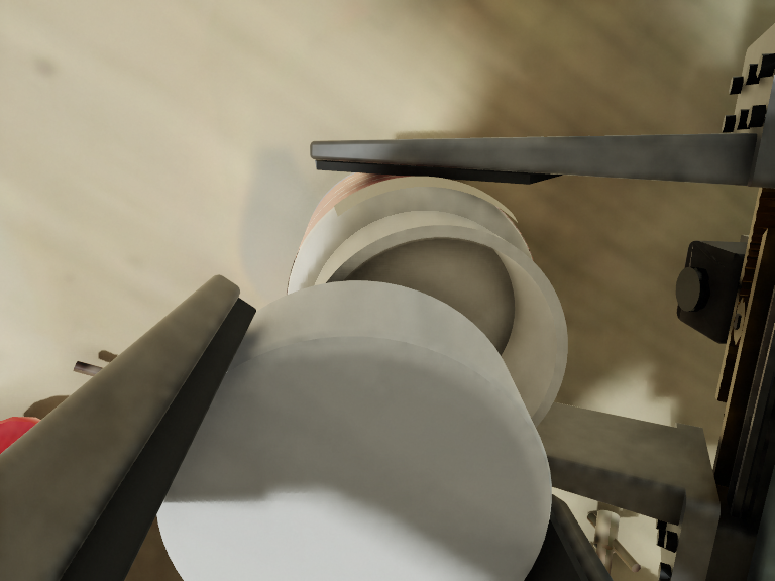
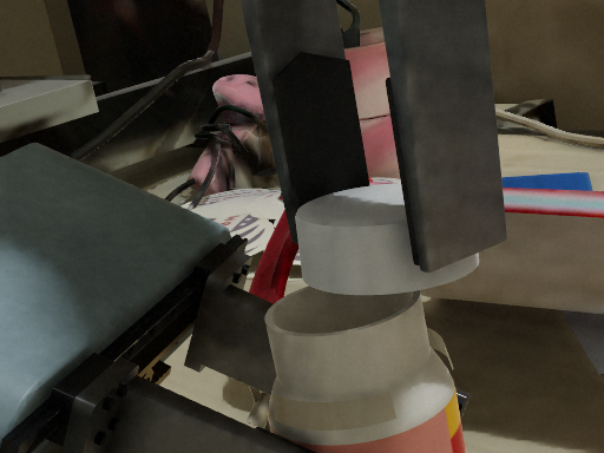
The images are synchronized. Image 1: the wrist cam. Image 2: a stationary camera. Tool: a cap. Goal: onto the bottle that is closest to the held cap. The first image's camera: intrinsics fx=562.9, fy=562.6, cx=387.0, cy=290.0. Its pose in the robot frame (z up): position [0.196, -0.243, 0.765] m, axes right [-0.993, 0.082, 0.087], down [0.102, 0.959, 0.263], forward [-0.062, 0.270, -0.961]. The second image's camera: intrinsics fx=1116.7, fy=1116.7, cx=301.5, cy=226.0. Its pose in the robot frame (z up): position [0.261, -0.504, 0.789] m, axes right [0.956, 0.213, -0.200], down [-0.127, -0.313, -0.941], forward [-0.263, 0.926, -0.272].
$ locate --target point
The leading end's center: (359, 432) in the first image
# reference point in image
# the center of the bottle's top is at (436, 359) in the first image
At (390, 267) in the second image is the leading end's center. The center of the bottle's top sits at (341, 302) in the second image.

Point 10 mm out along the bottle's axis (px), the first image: (447, 384)
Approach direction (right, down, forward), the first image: [-0.09, -0.26, 0.96]
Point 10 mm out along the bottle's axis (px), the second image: (335, 271)
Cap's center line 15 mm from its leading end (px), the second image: (385, 218)
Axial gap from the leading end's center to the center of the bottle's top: 6.3 mm
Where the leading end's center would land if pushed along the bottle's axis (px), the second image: (393, 286)
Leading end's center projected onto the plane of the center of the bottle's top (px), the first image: (357, 414)
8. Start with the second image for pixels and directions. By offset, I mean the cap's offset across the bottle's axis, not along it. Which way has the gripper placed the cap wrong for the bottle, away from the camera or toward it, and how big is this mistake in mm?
Away from the camera, 5.1 mm.
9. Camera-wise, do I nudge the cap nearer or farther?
nearer
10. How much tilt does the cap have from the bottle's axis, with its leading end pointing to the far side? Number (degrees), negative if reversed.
-2
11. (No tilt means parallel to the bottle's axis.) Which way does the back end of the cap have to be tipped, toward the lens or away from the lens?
Toward the lens
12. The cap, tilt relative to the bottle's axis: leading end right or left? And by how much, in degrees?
Left, 5°
